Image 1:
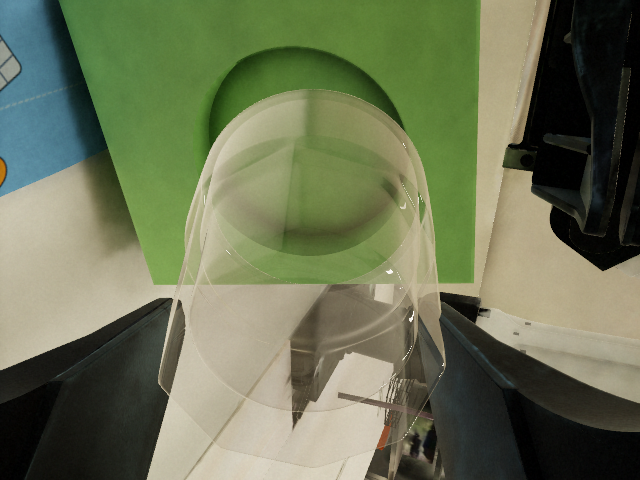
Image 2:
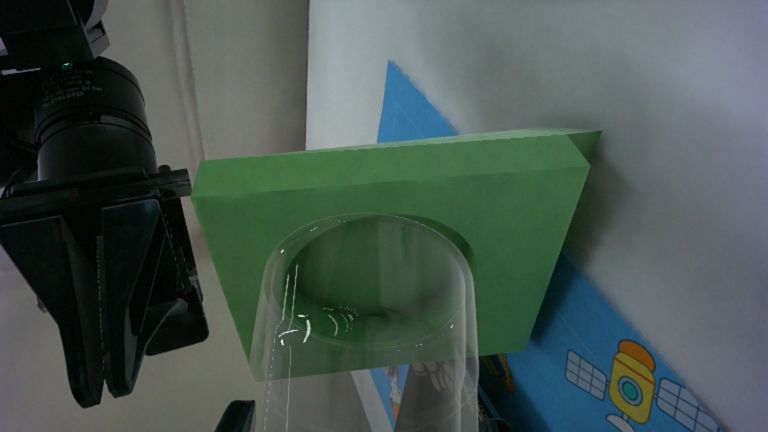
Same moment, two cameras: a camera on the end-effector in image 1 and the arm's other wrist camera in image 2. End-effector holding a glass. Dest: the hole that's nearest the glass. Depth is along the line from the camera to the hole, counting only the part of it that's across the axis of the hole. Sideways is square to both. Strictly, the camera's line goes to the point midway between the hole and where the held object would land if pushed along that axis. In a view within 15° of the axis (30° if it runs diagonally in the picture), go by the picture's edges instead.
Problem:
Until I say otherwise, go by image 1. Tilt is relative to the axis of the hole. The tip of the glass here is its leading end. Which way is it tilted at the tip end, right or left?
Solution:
left

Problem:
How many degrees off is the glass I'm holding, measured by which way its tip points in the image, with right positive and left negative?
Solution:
-8°

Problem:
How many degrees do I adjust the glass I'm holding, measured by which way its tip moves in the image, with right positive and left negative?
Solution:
8°

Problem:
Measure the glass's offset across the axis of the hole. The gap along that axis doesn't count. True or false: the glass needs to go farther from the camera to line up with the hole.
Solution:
False

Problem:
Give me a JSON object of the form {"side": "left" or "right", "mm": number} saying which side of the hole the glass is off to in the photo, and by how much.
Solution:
{"side": "right", "mm": 12.0}
